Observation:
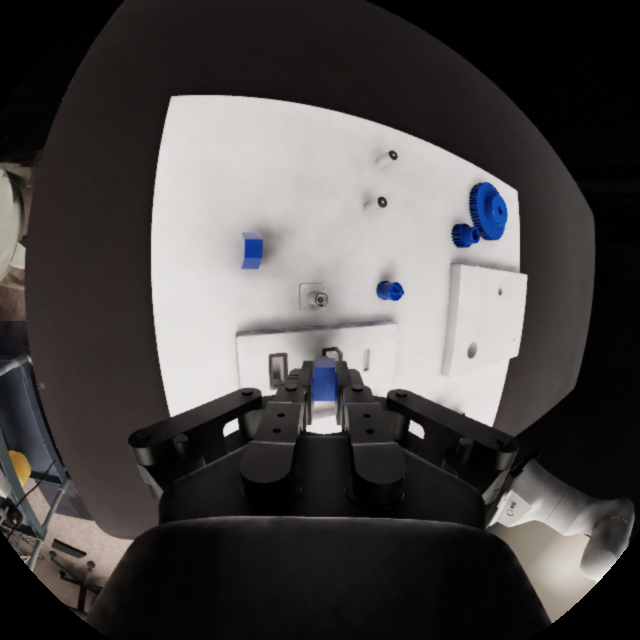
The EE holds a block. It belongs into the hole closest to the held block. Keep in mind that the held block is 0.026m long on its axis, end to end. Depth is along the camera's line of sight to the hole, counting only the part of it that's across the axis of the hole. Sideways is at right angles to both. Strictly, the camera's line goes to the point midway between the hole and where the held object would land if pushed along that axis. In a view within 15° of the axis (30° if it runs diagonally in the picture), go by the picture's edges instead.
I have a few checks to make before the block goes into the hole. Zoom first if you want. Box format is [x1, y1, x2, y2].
[260, 320, 360, 420]
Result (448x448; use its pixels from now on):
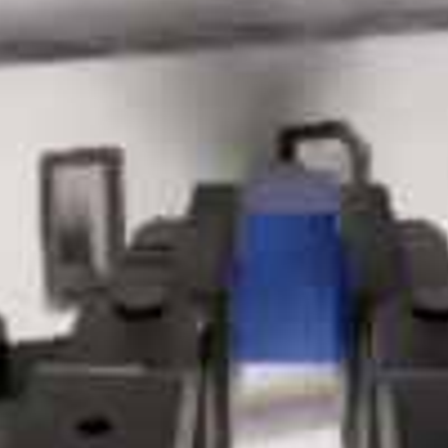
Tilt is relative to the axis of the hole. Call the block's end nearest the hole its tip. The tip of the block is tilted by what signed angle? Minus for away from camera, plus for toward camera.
-17°
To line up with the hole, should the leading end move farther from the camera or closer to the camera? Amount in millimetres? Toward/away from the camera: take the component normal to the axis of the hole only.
farther, 6 mm
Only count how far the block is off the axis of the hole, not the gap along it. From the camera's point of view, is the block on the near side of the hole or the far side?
The near side.
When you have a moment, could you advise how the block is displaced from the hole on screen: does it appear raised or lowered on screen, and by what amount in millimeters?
Lowered, 5 mm
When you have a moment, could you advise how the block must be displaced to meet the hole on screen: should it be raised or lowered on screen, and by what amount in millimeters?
Raised, 5 mm
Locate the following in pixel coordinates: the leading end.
(290, 215)
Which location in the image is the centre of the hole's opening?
(324, 198)
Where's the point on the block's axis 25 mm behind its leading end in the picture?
(289, 286)
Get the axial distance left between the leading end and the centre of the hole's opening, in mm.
5 mm
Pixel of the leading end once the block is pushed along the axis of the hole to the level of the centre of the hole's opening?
(277, 203)
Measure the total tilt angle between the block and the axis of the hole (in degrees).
23°
